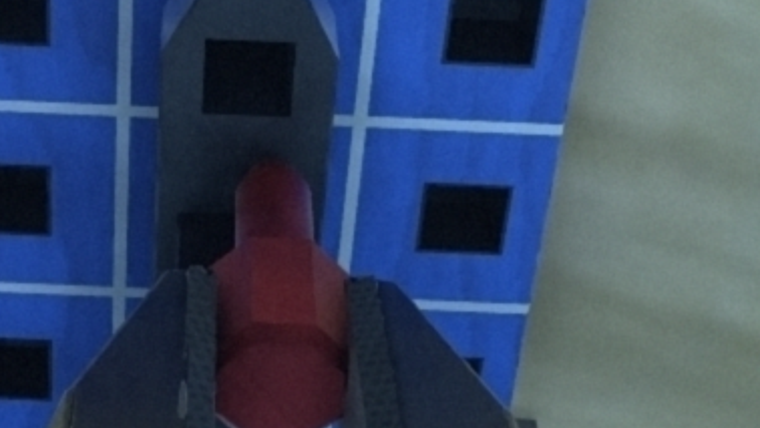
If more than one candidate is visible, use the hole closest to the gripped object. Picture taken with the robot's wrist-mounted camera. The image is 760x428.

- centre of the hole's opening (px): (248, 78)
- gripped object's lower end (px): (272, 177)
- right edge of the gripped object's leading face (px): (302, 177)
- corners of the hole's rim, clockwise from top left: (204, 38), (297, 42), (290, 117), (201, 113)
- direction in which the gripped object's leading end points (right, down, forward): [0.01, -0.46, 0.89]
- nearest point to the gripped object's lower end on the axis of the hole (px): (248, 88)
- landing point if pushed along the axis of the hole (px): (271, 166)
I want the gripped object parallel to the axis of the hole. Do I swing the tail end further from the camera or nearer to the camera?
further
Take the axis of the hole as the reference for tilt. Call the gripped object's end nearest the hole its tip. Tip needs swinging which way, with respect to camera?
Toward the camera.
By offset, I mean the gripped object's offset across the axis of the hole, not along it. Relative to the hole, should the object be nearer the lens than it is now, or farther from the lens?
Nearer
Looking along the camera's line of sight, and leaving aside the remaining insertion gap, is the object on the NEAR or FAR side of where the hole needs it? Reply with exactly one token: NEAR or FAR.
FAR
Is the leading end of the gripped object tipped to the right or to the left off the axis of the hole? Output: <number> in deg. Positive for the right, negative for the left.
0
